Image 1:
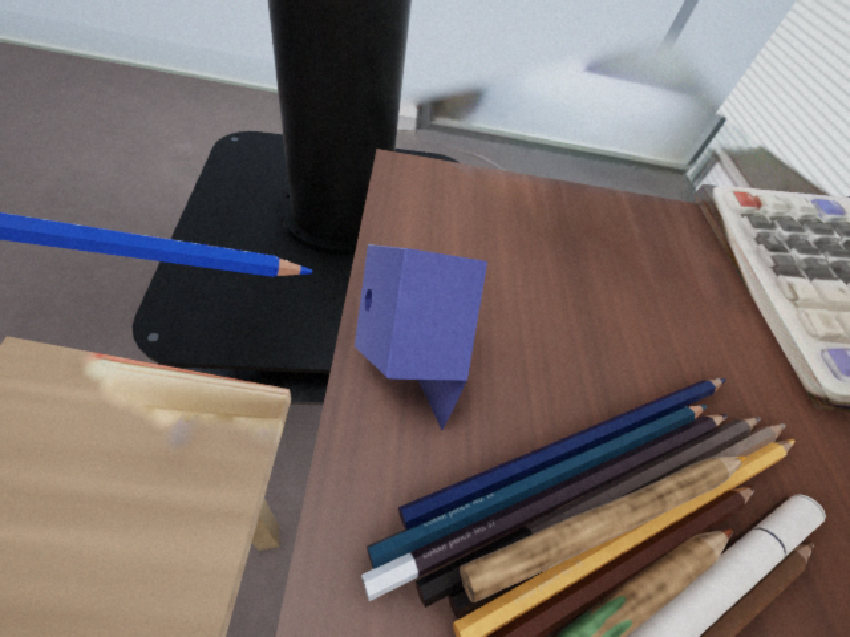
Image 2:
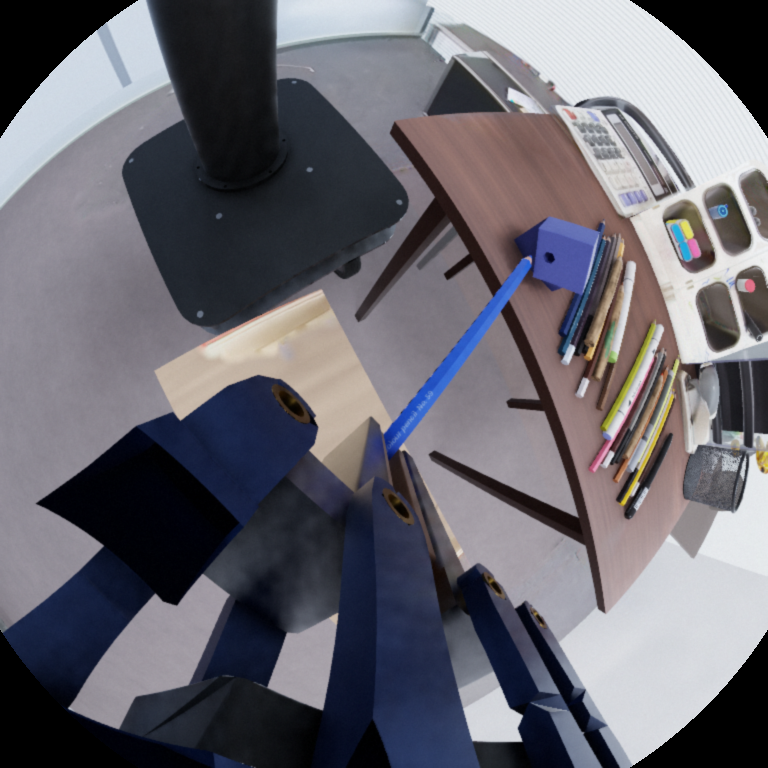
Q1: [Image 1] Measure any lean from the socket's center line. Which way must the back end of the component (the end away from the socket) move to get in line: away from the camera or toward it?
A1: Away from the camera
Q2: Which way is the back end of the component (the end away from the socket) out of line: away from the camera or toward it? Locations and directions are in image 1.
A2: Toward it
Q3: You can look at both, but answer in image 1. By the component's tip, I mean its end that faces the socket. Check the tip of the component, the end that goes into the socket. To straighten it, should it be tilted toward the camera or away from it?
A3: Toward the camera
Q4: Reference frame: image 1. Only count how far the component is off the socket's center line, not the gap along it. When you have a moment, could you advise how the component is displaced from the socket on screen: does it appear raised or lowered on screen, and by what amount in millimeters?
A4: Raised, 7.3 mm
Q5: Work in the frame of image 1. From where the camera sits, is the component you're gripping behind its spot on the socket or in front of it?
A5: Behind
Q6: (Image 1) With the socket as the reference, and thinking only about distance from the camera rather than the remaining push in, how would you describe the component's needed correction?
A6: Closer to the camera
